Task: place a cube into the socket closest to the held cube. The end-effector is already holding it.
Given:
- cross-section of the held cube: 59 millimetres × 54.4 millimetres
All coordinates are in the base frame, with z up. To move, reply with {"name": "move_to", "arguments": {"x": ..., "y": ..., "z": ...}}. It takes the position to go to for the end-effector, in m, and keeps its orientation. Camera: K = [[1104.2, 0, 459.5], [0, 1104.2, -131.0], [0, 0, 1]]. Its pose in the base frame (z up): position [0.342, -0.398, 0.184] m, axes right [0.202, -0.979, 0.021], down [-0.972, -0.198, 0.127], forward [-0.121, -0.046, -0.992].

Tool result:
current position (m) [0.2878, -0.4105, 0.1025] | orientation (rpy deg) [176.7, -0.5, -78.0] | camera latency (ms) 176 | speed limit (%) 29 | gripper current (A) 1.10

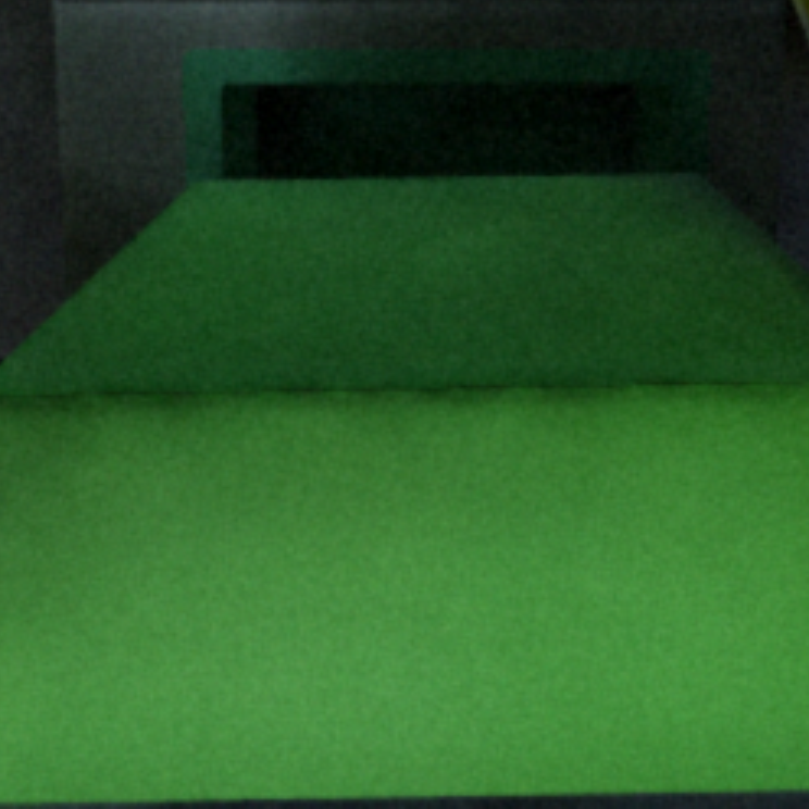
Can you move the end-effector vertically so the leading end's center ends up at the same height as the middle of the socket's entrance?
{"name": "move_to", "arguments": {"x": 0.2878, "y": -0.4105, "z": 0.0781}}
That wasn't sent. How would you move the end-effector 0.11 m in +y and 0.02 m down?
{"name": "move_to", "arguments": {"x": 0.2878, "y": -0.3005, "z": 0.0825}}
